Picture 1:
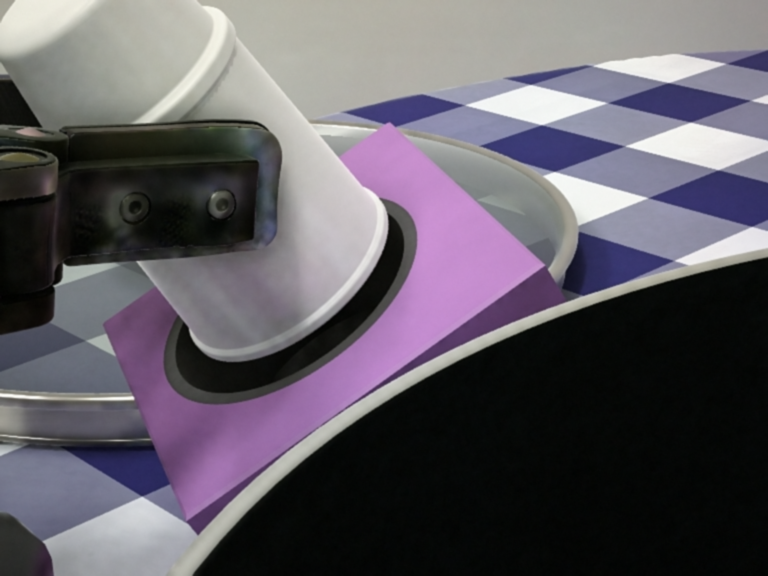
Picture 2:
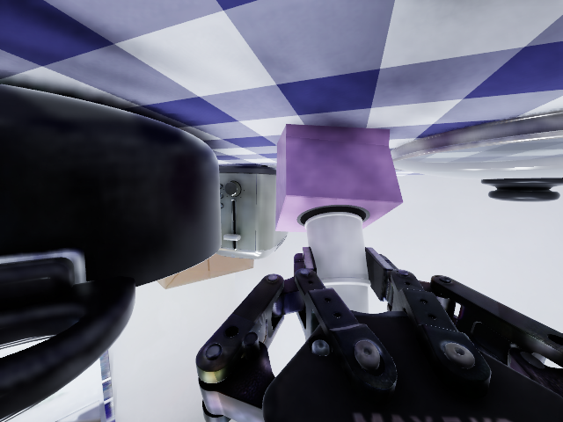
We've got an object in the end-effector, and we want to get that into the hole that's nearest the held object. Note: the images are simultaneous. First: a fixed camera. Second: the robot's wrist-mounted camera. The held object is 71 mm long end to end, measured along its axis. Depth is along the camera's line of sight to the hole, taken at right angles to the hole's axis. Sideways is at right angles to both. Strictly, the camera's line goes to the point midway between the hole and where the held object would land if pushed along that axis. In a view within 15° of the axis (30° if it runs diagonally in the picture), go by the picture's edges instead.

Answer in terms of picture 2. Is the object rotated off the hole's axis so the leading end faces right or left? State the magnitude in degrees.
left, 1°

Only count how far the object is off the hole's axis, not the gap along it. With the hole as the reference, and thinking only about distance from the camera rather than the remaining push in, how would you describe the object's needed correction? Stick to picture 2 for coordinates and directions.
Closer to the camera

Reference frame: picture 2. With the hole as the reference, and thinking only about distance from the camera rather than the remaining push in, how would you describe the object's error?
Further from the camera than the target

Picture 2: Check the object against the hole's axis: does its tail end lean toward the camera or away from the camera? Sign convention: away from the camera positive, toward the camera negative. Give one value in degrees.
-3

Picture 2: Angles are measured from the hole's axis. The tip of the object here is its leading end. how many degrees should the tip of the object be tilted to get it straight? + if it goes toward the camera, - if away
+3°
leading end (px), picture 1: (289, 274)
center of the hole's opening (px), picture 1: (287, 295)
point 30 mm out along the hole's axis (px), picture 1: (202, 177)
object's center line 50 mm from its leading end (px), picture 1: (130, 78)
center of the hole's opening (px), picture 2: (332, 219)
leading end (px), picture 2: (332, 223)
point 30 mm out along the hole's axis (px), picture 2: (335, 256)
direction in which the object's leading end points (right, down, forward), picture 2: [0.01, -0.89, 0.45]
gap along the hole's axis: 2.8 mm
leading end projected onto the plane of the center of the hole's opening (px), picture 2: (332, 220)
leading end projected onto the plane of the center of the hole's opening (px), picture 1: (296, 284)
